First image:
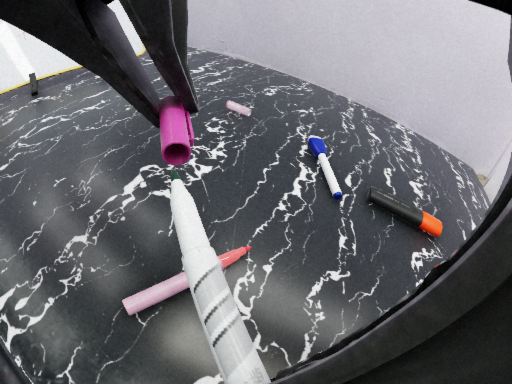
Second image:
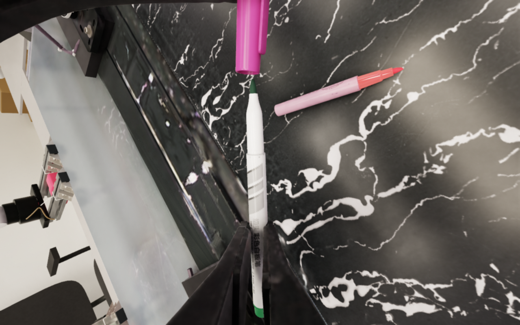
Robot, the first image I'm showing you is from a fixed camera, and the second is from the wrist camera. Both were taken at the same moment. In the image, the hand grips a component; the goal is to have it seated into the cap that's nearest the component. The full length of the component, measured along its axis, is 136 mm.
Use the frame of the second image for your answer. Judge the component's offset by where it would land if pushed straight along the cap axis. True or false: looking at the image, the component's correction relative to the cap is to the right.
False
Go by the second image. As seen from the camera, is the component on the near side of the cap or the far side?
far
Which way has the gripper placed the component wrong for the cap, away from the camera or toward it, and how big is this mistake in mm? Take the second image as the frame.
Away from the camera, 5.7 mm.
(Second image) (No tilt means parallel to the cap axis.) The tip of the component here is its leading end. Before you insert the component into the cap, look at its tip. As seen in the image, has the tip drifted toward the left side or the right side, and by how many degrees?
The left side, 6 degrees
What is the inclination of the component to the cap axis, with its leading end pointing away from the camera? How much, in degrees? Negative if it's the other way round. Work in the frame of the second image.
1
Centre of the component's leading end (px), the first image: (173, 170)
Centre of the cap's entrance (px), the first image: (176, 154)
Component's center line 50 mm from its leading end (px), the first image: (213, 299)
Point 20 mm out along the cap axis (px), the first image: (182, 193)
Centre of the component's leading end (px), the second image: (252, 78)
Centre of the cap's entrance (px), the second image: (247, 72)
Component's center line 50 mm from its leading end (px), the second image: (256, 179)
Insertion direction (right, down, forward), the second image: [0.06, -0.97, -0.24]
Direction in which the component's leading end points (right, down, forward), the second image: [-0.03, -0.97, -0.22]
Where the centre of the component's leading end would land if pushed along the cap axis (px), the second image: (253, 75)
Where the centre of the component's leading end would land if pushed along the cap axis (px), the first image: (172, 167)
